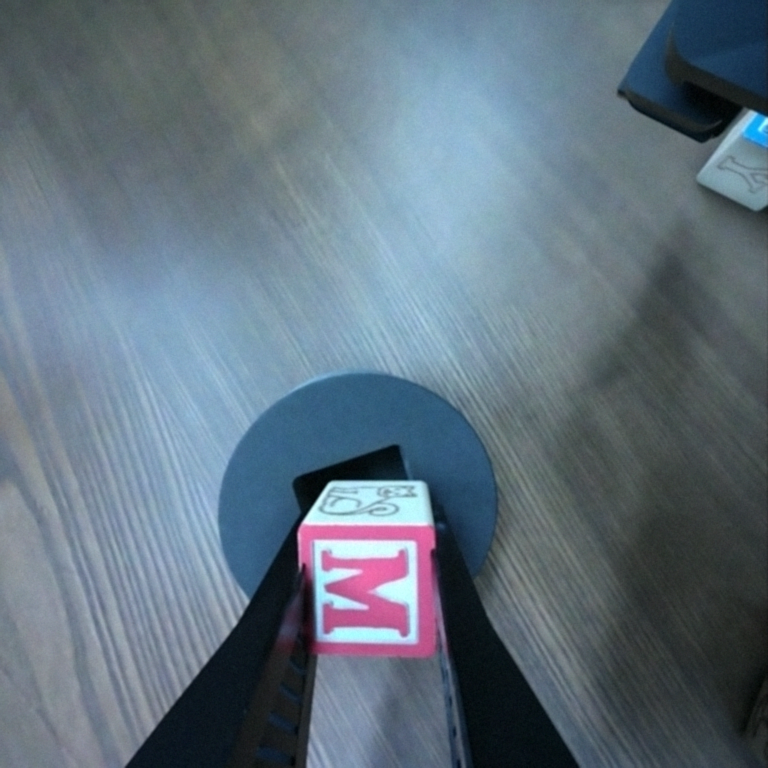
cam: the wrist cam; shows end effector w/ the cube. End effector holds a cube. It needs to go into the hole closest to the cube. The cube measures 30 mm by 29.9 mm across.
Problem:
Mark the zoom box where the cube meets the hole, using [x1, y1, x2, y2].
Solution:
[140, 440, 460, 760]
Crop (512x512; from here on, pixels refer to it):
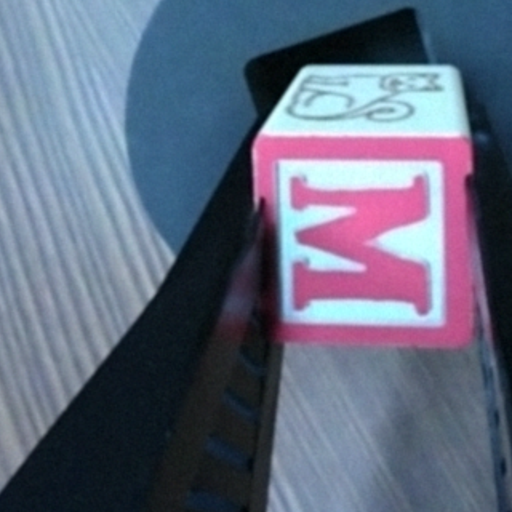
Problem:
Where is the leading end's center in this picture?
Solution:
(380, 144)
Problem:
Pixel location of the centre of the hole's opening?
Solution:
(357, 117)
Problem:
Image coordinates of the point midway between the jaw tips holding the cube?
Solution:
(375, 120)
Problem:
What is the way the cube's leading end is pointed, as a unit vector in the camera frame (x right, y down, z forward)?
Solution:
[0.06, -0.05, 1.00]
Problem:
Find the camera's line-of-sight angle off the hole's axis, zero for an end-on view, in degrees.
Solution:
23°
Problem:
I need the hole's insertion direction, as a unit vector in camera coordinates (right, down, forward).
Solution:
[-0.11, -0.08, 0.99]
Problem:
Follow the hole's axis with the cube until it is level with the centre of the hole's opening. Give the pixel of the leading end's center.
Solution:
(378, 132)
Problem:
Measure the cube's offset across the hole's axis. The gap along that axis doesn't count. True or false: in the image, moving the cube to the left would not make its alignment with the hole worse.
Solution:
True
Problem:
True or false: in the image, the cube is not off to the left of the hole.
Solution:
True
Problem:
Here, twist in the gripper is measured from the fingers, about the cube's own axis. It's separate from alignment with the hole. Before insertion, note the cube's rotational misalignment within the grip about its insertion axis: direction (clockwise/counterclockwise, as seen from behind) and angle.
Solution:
Clockwise, 2°
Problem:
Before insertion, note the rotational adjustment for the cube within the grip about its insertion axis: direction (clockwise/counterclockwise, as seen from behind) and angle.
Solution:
Counterclockwise, 2°
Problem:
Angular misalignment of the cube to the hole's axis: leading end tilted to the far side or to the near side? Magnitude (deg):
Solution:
far side, 3°
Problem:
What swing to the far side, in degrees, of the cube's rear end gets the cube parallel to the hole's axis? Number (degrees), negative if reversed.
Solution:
3
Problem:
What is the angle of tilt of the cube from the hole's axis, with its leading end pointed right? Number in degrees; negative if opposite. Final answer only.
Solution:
10
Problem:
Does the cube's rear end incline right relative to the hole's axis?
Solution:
no
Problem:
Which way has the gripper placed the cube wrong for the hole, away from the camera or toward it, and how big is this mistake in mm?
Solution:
Away from the camera, 3.7 mm.
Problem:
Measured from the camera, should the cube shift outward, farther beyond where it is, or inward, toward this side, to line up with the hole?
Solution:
Inward
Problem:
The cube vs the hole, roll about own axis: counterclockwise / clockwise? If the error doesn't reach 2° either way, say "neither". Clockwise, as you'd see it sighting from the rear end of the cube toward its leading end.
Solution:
clockwise
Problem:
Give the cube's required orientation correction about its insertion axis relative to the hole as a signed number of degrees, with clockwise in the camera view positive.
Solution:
-16°
